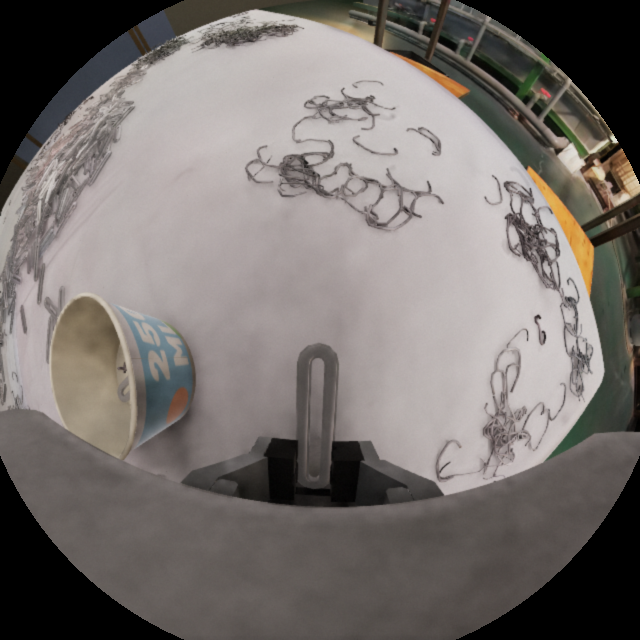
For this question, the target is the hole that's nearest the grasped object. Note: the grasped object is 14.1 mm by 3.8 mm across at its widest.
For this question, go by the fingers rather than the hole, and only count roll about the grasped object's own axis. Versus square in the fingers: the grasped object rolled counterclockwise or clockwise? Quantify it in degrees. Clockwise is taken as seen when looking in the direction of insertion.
Clockwise, 1°
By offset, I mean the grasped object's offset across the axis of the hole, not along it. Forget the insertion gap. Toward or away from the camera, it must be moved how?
Toward the camera
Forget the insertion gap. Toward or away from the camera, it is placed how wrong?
Too far away from the camera
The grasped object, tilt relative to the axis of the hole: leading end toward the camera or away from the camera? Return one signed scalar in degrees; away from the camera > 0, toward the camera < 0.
6
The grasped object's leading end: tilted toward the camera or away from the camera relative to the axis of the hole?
Away
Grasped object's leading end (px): (313, 487)
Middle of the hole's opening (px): (312, 491)
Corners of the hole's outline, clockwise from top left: (294, 486), (332, 489), (332, 496), (292, 493)
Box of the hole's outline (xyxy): [292, 486, 332, 496]
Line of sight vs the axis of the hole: 55°
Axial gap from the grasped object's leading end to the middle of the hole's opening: 0.4 mm
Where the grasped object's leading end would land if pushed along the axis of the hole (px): (313, 488)
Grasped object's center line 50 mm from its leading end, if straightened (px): (318, 369)
